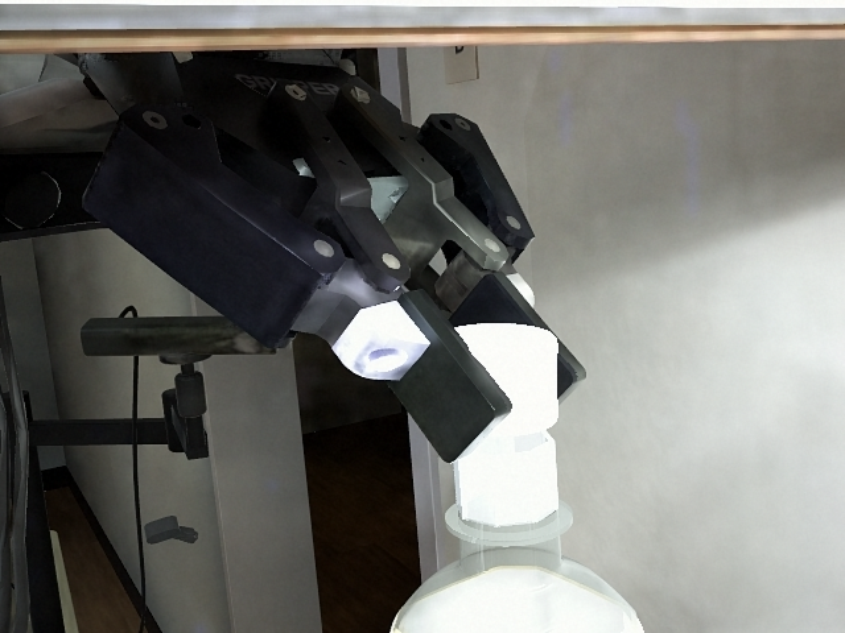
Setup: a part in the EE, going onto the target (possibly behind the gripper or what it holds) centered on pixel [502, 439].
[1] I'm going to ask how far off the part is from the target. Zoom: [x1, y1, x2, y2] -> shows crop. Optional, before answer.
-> [400, 330, 580, 510]
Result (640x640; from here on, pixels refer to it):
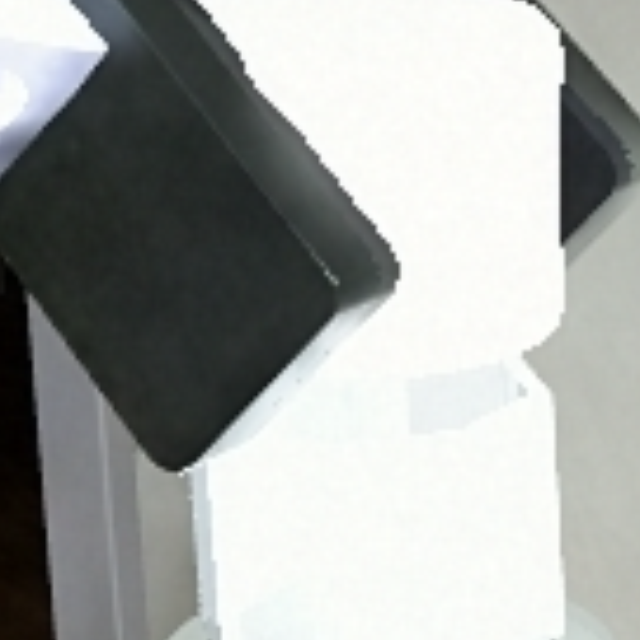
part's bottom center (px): (337, 310)
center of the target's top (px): (364, 390)
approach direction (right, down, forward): [0.07, 0.98, 0.18]
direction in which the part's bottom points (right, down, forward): [0.00, 0.98, 0.19]
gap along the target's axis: 5.7 mm
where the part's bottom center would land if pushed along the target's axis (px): (342, 386)
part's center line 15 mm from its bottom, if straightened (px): (324, 106)

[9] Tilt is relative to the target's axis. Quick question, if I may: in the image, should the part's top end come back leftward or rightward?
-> It should come back 4° leftward.

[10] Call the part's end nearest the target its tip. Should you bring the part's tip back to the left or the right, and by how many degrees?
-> The right, 4°

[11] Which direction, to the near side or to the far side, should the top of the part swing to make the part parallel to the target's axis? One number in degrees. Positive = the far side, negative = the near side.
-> 1
